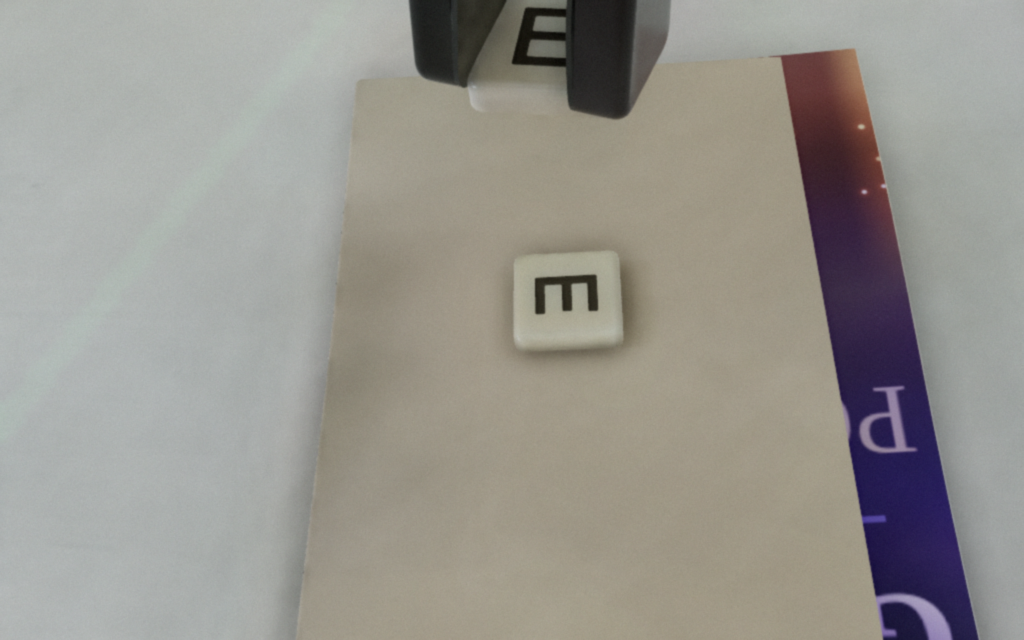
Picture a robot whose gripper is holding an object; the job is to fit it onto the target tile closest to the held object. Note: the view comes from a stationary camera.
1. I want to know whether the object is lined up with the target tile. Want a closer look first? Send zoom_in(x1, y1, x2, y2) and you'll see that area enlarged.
zoom_in(240, 0, 840, 600)
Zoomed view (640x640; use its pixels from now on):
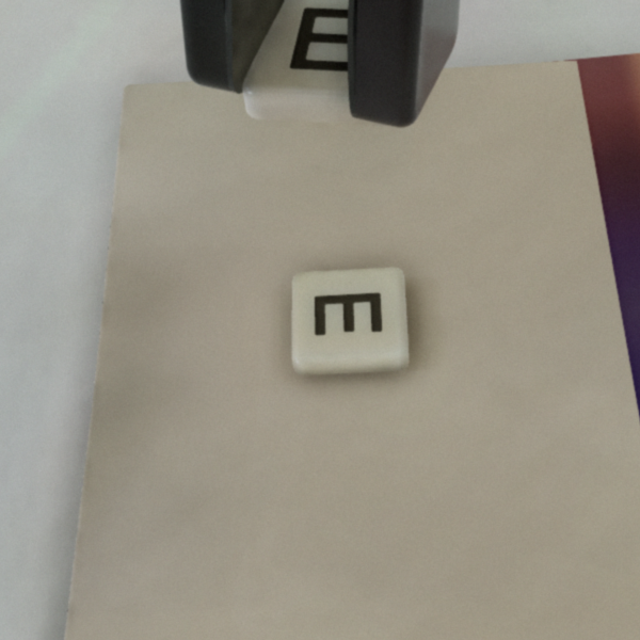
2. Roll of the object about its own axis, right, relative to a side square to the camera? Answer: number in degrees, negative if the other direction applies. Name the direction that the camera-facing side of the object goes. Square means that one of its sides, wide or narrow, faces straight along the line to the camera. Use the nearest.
-13
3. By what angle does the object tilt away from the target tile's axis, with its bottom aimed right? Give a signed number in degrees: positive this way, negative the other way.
0
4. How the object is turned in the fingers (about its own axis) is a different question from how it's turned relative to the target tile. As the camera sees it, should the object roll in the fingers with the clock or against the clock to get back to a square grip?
with the clock
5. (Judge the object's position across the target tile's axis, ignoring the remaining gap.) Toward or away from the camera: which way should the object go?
Away from the camera
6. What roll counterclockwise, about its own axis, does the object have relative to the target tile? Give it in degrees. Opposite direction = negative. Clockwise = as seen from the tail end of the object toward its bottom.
-10
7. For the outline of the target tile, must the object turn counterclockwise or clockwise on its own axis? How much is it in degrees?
Counterclockwise, 10°
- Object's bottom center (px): (331, 69)
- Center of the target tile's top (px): (348, 312)
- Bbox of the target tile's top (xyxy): [290, 263, 409, 363]
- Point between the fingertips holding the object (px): (327, 65)
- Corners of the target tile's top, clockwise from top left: (291, 269), (403, 263), (409, 357), (290, 363)
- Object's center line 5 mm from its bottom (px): (328, 40)
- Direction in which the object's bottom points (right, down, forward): [0.10, 0.56, 0.82]
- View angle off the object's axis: 46°
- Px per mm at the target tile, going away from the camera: 4.8
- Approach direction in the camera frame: [0.09, 0.57, 0.82]
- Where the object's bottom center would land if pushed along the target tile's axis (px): (354, 331)
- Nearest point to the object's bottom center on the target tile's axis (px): (324, 48)
